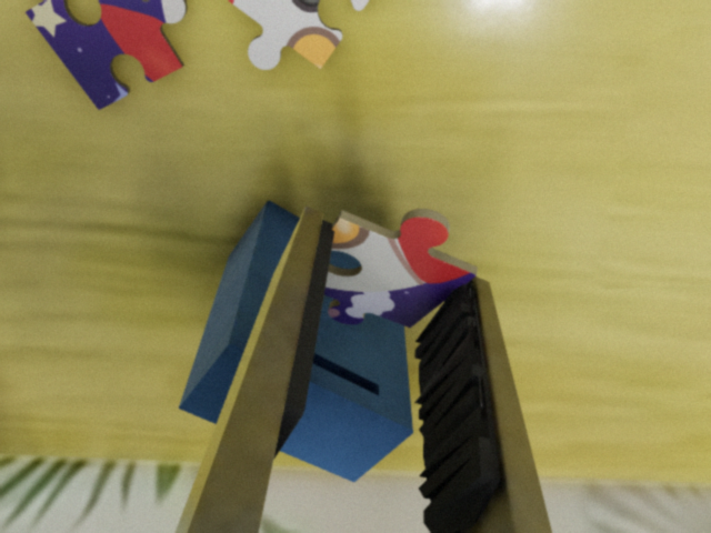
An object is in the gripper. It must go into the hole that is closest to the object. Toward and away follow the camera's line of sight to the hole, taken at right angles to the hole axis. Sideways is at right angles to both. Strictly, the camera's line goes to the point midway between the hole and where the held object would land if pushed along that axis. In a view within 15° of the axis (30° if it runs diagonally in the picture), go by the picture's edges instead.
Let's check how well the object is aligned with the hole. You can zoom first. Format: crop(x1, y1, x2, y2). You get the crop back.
crop(210, 100, 540, 430)
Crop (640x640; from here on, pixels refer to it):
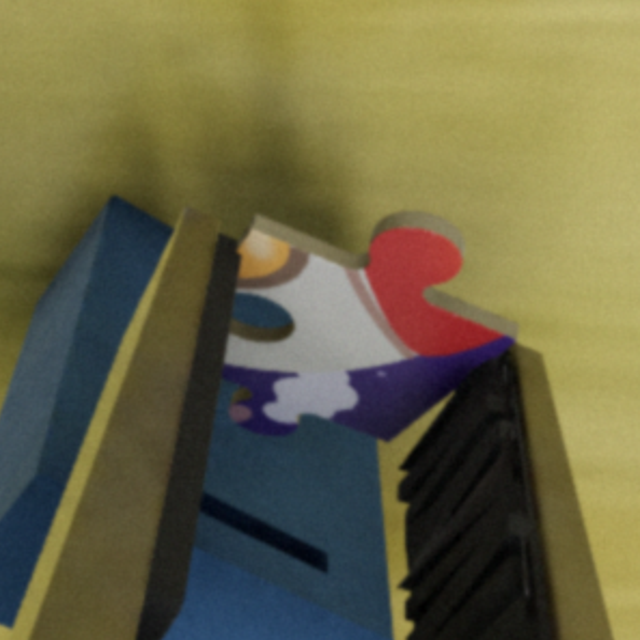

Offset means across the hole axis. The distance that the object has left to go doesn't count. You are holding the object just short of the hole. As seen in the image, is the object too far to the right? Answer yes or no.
No

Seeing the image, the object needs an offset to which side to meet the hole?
The right

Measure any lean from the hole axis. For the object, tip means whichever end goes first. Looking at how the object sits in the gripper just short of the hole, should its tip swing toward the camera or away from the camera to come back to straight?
Its tip should swing 26° toward the camera.

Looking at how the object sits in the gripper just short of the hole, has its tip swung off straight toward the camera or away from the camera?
Its tip has swung 26° away from the camera.

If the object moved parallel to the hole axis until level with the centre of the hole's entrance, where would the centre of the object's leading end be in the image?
[200, 481]

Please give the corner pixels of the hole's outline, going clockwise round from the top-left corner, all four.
[133, 457], [327, 553], [327, 574], [130, 477]

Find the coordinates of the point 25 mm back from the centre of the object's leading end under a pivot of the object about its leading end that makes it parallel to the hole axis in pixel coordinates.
[368, 296]

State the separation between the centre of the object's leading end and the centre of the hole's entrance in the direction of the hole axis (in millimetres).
12.8

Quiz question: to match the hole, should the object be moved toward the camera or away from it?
Toward it

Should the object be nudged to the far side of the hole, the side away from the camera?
No

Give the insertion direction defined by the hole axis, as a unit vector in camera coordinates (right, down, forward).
[-0.57, 0.66, 0.49]

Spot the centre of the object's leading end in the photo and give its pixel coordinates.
[252, 424]

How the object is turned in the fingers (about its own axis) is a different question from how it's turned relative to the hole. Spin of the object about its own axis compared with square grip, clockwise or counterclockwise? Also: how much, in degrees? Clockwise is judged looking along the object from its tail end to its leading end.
0°

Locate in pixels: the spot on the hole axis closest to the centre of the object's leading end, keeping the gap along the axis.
[287, 461]

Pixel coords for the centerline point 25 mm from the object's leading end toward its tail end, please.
[328, 343]

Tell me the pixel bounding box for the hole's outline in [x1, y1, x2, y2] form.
[130, 457, 327, 574]

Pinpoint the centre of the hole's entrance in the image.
[233, 517]

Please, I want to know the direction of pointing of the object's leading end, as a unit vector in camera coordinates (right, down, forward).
[-0.36, 0.44, 0.82]

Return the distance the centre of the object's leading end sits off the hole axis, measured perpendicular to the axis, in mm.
6.6
